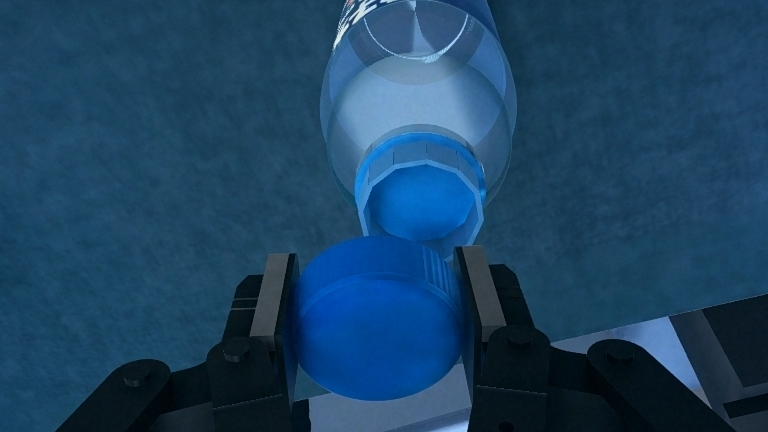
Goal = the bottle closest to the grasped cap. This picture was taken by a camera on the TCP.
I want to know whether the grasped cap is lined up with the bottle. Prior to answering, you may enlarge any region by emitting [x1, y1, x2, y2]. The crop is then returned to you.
[250, 70, 600, 420]
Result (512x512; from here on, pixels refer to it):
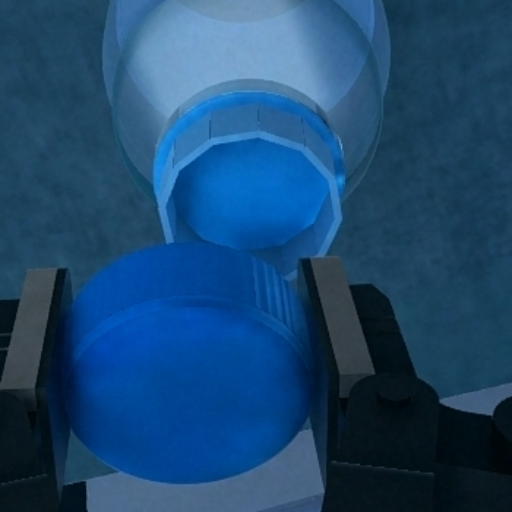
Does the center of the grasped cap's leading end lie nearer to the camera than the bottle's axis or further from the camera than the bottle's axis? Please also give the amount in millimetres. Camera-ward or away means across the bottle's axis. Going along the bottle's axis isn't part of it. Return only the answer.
4.7 mm further
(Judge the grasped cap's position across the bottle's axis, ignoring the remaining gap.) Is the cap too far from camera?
Yes
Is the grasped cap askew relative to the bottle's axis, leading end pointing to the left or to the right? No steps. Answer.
Left
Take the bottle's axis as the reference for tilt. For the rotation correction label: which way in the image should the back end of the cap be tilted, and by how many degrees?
Left, 3°
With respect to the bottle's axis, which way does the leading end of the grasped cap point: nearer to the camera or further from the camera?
Nearer
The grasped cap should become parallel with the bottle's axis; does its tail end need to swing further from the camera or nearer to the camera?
Nearer
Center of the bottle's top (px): x=250, y=213
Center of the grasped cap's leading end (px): x=186, y=337
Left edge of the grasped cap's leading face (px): x=64, y=342
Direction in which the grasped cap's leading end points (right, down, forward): [-0.04, -0.58, 0.81]
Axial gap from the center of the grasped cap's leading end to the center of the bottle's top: 32.5 mm
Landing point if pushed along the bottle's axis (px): x=190, y=234
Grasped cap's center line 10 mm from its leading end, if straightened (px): x=184, y=375
